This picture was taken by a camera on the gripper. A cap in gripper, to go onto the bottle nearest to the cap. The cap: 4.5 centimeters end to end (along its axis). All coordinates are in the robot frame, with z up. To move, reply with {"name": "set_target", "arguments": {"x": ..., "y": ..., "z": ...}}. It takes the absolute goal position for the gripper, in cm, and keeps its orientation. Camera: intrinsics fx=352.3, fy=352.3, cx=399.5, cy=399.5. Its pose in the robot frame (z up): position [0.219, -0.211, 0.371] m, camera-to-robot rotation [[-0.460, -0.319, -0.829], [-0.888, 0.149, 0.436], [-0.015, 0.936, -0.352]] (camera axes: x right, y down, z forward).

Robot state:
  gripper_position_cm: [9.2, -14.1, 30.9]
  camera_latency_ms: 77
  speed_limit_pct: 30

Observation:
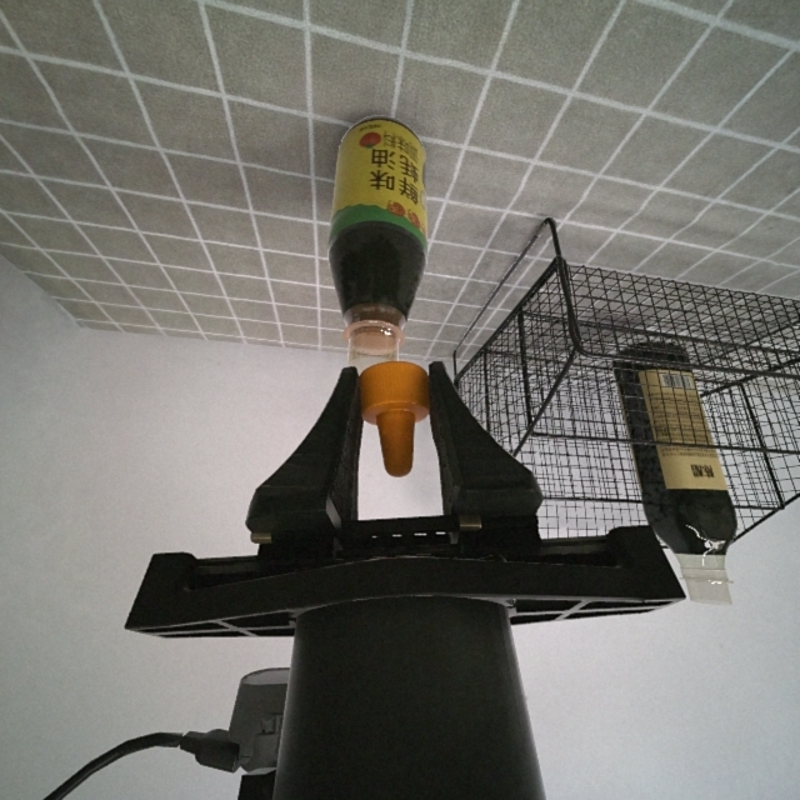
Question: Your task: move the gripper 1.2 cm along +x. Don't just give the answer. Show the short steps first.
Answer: Now at [9.2, -14.1, 30.9]
Move by [1.2, 0.0, 0.0]
x: 9.2 + 1.2 = 10.4
y: -14.1 + 0.0 = -14.1
z: 30.9 + 0.0 = 30.9
Answer: {"name": "set_target", "arguments": {"x": 10.4, "y": -14.1, "z": 30.9}}
